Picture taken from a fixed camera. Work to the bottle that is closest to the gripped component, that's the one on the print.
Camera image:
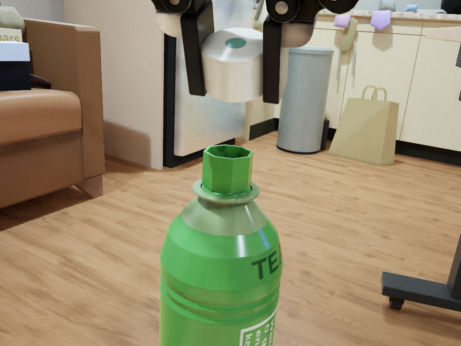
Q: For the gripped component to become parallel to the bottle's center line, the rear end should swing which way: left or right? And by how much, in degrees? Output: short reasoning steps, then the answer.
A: Lower end at (237, 84)
20 mm back along its center line: (235, 44)
If it were straight, that would be at (240, 38)
The difference has a component of 4.5 px left
At about 2.29 px/mm, that's 4.5 / 2.29 = 2.0 mm
Its rear end leans asin(2.0 / 20) = 6° that way, so its lower end points right
Final answer: Right, 6°
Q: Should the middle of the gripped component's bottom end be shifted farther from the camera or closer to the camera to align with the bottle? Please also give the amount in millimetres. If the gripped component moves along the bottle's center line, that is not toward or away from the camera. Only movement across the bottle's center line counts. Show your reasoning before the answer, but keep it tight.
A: Lower end at (237, 84), bottle at (228, 151)
Gap along the axis ≈ 32.4 mm
Pushed straight on, it lands at (232, 151)
Its miss has a component of 0.1 px closer to the camera
Scale that way ≈ 0.58 px/mm
Offset = 0.1 / 0.58 = 0.2 mm
Final answer: Farther, 0.2 mm
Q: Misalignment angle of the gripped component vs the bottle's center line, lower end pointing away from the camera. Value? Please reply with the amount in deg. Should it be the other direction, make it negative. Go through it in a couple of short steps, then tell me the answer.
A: If it were straight, the gripped component would be seen about 83° from end-on
It's seen about 57° from end-on
Its rear end leans 83 - 57 = 26° closer to the camera, so its lower end points farther from the camera
Final answer: 26
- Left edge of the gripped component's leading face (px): (205, 84)
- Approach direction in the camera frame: [-0.06, 0.94, 0.33]
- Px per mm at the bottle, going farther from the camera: 0.6
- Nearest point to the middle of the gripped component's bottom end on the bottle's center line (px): (233, 84)
